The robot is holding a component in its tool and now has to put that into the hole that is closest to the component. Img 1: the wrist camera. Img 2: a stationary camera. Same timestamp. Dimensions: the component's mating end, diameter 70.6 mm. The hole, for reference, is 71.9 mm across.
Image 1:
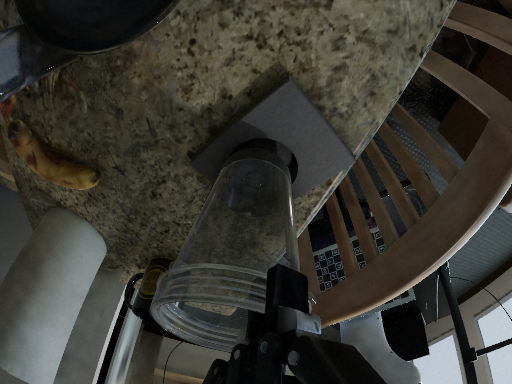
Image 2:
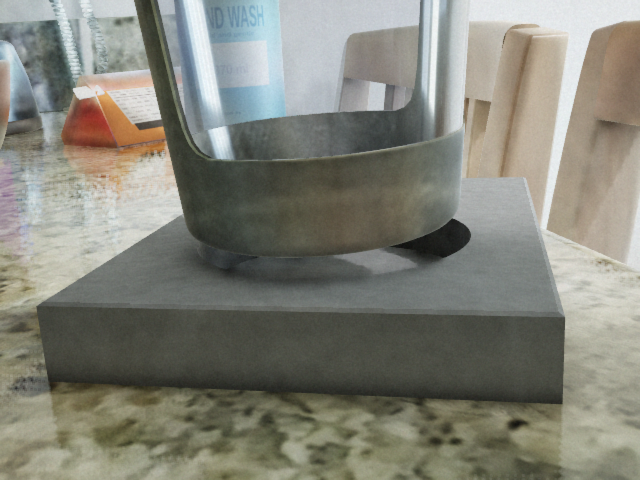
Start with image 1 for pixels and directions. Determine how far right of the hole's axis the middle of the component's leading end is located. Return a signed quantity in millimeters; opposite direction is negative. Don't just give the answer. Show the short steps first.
Leading end at (256,176), hole at (262,169)
Gap along the axis ≈ 6.5 mm
Pushed straight in, it lands at (256,172)
Its miss has a component of 5.4 px left
Scale that way ≈ 0.98 px/mm
Offset = 5.4 / 0.98 = 5.5 mm
So: -5.5

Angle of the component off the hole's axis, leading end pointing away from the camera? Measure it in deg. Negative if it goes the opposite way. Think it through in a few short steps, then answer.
If it were straight, the component would be seen about 37° from end-on
It's seen about 38° from end-on
Its back end leans 38 - 37 = 1° away from the camera, so its leading end points toward the camera
So: -1

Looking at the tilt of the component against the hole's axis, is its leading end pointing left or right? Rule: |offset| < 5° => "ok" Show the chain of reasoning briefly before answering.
Leading end at (256,176)
50 mm back along its center line: (249,211)
If it were straight, that would be at (251,211)
The difference has a component of 2.0 px left
At about 1.16 px/mm, that's 2.0 / 1.16 = 1.7 mm
Its back end leans asin(1.7 / 50) = 2° that way, so its leading end points right
So: ok

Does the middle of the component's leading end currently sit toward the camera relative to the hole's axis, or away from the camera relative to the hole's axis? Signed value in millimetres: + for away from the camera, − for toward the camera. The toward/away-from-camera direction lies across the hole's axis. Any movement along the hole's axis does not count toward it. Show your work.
Image 1: leading end at (256,176), hole at (262,169)
Image 2: leading end at (323,218), hole at (333,235)
Let g be the gap along the axis, d the offset away from image 1's camera, and s the offset to the right in image 1
s ≈ -5.5 mm
In image 1 it looks 7.5 mm out along the axis: 0.58 g + 0.81 d + 0.01 s = 7.5
In image 2 it looks 4.5 mm out along the axis: 0.97 g - 0.22 d + 0.13 s = 4.5
Solving: g = 6.4 mm, d = 4.7 mm
So: +4.7
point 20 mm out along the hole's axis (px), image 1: (261,181)
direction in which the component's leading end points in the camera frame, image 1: [0.11, -0.65, 0.75]
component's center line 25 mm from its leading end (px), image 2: (315,120)
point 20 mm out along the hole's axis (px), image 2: (329,161)
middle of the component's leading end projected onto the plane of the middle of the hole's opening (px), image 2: (324,243)

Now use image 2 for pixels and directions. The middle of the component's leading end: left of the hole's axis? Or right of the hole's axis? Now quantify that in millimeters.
2.4 mm left

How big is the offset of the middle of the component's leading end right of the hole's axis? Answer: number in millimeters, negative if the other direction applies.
-2.4
